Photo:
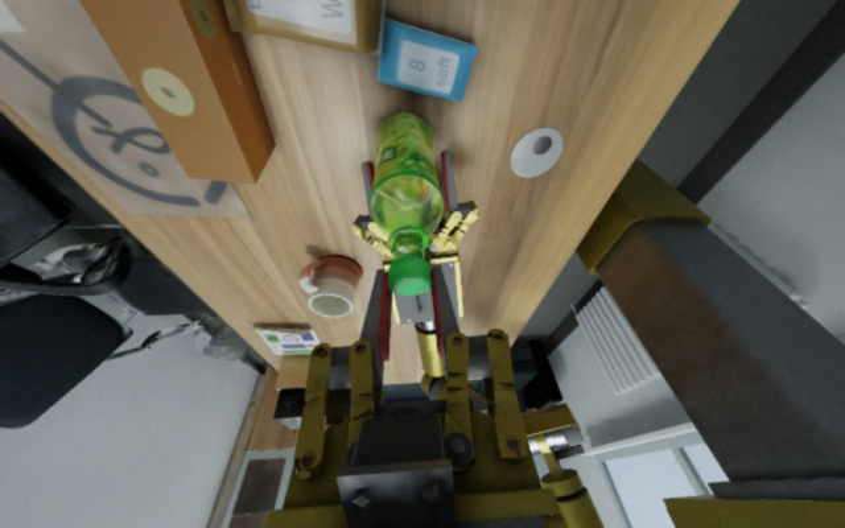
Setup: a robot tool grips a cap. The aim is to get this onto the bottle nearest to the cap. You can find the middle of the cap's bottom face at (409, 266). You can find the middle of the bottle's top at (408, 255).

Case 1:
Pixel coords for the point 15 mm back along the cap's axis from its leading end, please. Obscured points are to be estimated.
(410, 285)
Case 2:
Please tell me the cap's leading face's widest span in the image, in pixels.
39 px
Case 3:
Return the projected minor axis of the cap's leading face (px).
20 px
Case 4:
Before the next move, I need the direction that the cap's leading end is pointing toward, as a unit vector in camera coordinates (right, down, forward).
[-0.06, -0.86, 0.51]
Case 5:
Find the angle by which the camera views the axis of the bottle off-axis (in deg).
47°
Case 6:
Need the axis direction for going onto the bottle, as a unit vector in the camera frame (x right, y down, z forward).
[-0.06, -0.75, 0.66]
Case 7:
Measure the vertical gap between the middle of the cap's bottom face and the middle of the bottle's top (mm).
11.2 mm
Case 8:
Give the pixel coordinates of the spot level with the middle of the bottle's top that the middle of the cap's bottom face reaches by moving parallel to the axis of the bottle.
(408, 255)
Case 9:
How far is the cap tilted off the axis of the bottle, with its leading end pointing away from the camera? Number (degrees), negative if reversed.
-10
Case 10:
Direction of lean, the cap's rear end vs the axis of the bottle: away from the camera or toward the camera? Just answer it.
away
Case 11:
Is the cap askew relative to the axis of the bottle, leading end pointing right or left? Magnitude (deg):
0°
